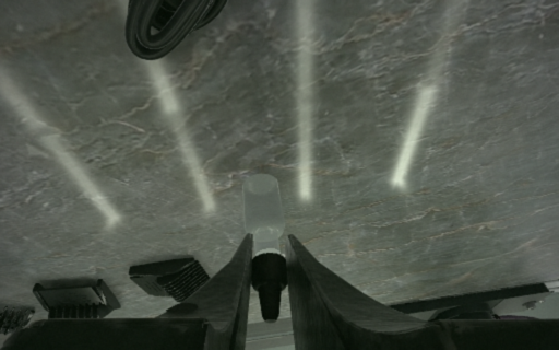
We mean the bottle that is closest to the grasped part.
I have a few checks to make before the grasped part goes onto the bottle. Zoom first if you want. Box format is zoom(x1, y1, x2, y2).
zoom(180, 200, 330, 350)
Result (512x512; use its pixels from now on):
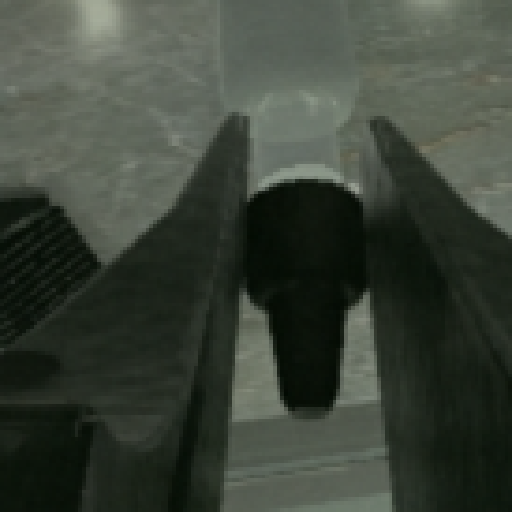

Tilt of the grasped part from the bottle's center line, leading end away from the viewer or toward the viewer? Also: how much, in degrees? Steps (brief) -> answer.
If it were straight, the grasped part would be seen about 64° from end-on
It's seen about 63° from end-on
Its tail end leans 64 - 63 = 1° toward the viewer, so its leading end points away from the viewer
So: Away, 1°

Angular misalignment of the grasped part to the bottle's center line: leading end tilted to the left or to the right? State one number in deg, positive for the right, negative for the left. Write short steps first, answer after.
Leading end at (303, 207)
20 mm back along its center line: (308, 364)
If it were straight, that would be at (320, 364)
The difference has a component of 11.7 px to the left
At about 8.56 px/mm, that's 11.7 / 8.56 = 1.4 mm
Its tail end leans asin(1.4 / 20) = 4° that way, so its leading end points to the right
So: 4

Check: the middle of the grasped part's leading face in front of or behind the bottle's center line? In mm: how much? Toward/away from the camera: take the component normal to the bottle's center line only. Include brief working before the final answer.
Leading end at (303, 207), bottle at (300, 186)
Gap along the axis ≈ 5.4 mm
Pushed straight on, it lands at (300, 169)
Its miss has a component of 16.9 px toward the viewer
Scale that way ≈ 3.57 px/mm
Offset = 16.9 / 3.57 = 4.7 mm
So: In front, 4.7 mm

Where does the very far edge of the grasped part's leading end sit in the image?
(306, 234)
